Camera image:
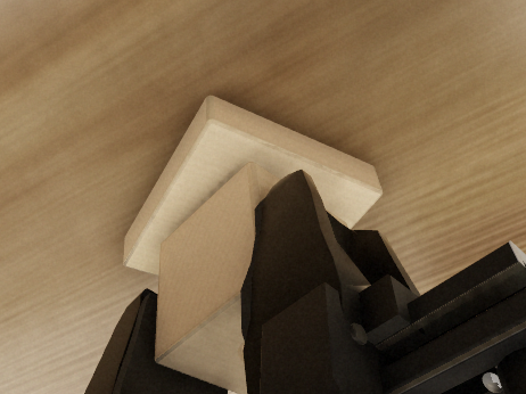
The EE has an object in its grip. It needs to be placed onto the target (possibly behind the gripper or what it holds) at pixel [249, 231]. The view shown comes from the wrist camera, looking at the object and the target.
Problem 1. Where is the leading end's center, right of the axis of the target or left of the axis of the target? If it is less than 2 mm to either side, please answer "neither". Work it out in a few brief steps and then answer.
Leading end at x=253, y=234, target at x=249, y=231
Gap along the axis ≈ 3.1 mm
Pushed straight on, it lands at x=252, y=224
Its miss has a component of 4.2 px right
Scale that way ≈ 4.43 px/mm
Offset = 4.2 / 4.43 = 0.9 mm
So: neither

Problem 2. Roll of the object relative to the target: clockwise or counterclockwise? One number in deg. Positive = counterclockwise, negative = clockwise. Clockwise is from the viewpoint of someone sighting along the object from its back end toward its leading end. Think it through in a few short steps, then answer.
Across its leading end, its midline runs from x=209, y=271 to x=303, y=193
Matched to the target, that would run from x=221, y=275 to x=290, y=186
So it's rolled about 12° clockwise
So: -12

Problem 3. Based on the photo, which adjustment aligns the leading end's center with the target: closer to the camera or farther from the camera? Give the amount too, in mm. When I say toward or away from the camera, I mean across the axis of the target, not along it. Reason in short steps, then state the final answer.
Leading end at x=253, y=234, target at x=249, y=231
Gap along the axis ≈ 3.1 mm
Pushed straight on, it lands at x=252, y=224
Its miss has a component of 6.1 px closer to the camera
Scale that way ≈ 3.13 px/mm
Offset = 6.1 / 3.13 = 1.9 mm
So: 1.9 mm farther

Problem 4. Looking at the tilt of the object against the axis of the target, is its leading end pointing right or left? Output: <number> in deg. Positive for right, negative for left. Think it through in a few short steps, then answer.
Leading end at x=253, y=234
10 mm back along its center line: x=257, y=268
If it were straight, that would be at x=258, y=268
The difference has a component of 0.4 px left
At about 4.82 px/mm, that's 0.4 / 4.82 = 0.1 mm
Its back end leans asin(0.1 / 10) = 1° that way, so its leading end points right
So: 1

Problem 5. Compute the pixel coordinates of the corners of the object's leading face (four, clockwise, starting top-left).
x=157, y=245, x=250, y=158, x=349, y=223, x=256, y=294

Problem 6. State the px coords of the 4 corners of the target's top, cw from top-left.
x=209, y=118, x=386, y=192, x=277, y=311, x=120, y=267

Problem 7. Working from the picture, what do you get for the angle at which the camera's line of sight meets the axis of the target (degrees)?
46

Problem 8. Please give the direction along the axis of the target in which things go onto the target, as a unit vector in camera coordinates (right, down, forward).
[-0.09, -0.68, 0.73]

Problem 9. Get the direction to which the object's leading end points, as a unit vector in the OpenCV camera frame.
[-0.09, -0.68, 0.73]
